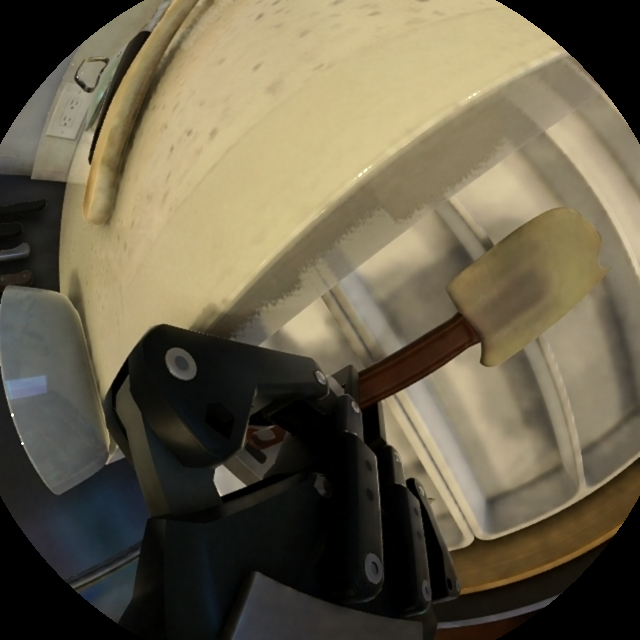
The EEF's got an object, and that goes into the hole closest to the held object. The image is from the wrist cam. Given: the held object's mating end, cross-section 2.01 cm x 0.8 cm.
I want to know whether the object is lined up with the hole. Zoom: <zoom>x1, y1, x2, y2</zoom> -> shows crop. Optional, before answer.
<zoom>190, 390, 290, 490</zoom>
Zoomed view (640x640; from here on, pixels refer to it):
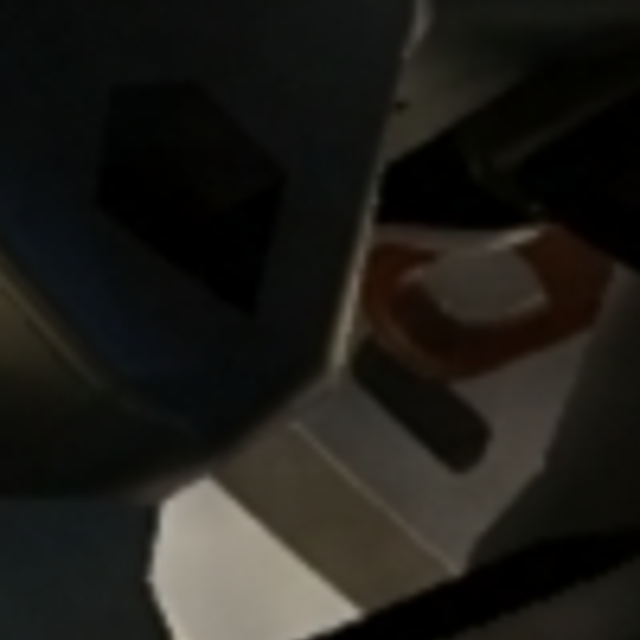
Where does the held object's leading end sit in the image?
(389, 321)
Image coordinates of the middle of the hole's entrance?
(421, 401)
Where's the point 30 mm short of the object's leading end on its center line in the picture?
(546, 257)
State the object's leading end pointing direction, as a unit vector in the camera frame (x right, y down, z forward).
[-0.72, 0.54, 0.43]
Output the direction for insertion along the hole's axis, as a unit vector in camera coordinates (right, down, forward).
[-0.72, 0.54, 0.44]
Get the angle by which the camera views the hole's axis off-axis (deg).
36°
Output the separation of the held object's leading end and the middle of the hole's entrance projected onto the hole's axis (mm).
7.9 mm
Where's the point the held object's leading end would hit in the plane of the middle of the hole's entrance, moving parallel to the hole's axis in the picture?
(355, 335)
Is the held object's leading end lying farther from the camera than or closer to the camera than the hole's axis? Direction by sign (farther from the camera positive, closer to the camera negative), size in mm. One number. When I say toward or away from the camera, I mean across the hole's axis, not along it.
-5.5
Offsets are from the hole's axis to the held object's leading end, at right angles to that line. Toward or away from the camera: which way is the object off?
Toward the camera
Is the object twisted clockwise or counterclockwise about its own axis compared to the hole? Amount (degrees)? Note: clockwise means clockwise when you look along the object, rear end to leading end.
clockwise, 8°
